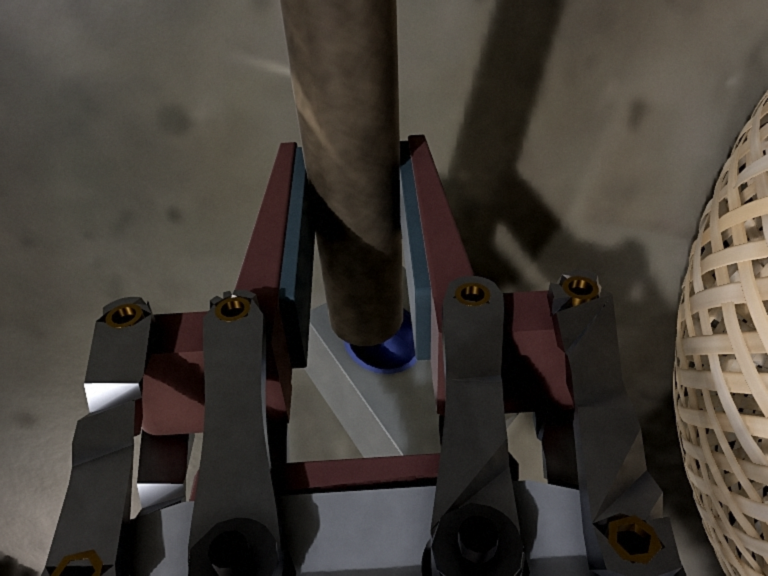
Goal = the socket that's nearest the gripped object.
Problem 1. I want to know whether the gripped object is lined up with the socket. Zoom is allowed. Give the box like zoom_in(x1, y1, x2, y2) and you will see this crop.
zoom_in(170, 90, 510, 430)
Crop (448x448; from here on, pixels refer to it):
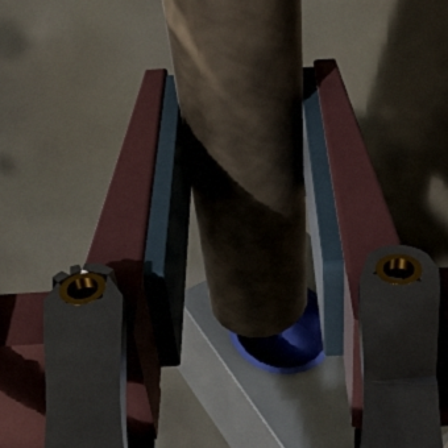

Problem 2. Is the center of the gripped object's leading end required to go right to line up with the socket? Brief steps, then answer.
Leading end at [259, 301], socket at [282, 325]
Gap along the axis ≈ 17.9 mm
Pushed straight in, it lands at [250, 337]
Its miss has a component of 27.2 px left
Scale that way ≈ 3.77 px/mm
Offset = 27.2 / 3.77 = 7.2 mm
Answer: Yes

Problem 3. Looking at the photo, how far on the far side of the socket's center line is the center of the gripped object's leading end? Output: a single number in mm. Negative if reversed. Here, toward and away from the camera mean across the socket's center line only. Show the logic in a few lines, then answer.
Leading end at [259, 301], socket at [282, 325]
Gap along the axis ≈ 17.9 mm
Pushed straight in, it lands at [250, 337]
Its miss has a component of 19.6 px towards the camera
Scale that way ≈ 3.24 px/mm
Offset = 19.6 / 3.24 = 6.0 mm
Answer: -6.0

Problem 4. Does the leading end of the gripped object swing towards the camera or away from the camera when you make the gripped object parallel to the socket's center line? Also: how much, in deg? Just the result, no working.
1° away

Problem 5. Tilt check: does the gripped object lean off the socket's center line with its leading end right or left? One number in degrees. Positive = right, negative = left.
+10

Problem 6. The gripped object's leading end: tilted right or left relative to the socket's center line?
Right
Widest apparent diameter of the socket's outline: 95 px
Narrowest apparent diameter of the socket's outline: 81 px
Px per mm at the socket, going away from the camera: 3.2
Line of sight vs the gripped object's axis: 35°
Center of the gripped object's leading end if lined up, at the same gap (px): [292, 289]
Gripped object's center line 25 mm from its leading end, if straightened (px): [273, 241]
